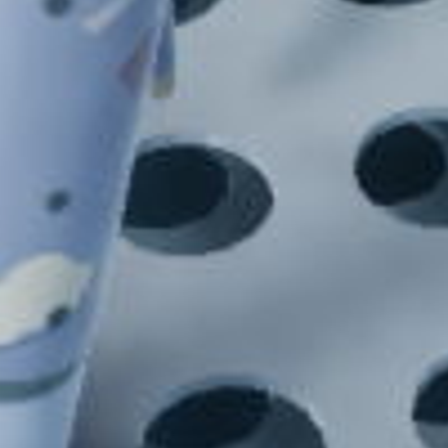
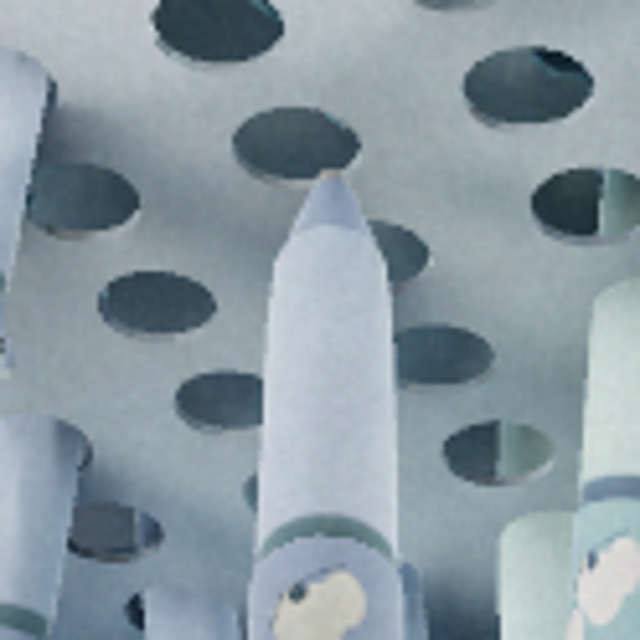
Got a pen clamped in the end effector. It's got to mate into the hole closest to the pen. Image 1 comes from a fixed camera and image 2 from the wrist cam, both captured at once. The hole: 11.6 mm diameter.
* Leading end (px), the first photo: (159, 89)
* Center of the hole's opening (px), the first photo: (186, 193)
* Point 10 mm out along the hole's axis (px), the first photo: (181, 81)
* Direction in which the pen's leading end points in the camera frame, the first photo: [0.22, 0.72, 0.66]
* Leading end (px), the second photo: (331, 179)
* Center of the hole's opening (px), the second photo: (296, 147)
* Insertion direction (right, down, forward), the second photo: [0.05, -0.69, 0.72]
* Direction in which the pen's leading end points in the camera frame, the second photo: [0.05, -0.48, 0.88]
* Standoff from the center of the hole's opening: 5.8 mm
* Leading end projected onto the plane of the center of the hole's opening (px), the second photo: (332, 129)
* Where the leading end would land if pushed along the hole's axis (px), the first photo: (162, 154)
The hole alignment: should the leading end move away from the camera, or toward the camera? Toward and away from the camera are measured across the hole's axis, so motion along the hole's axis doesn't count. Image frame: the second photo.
Away
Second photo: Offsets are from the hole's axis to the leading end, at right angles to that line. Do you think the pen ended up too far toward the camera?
Yes
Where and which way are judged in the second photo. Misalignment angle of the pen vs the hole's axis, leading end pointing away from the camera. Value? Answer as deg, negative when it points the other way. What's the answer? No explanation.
15.5
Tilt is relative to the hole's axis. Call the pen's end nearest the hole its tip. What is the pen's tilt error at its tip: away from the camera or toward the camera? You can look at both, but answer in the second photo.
The tip is off by 15.5° away from the camera.
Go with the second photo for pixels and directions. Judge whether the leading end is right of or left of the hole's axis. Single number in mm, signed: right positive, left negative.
3.2
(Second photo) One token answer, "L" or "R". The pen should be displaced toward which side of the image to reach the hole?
L
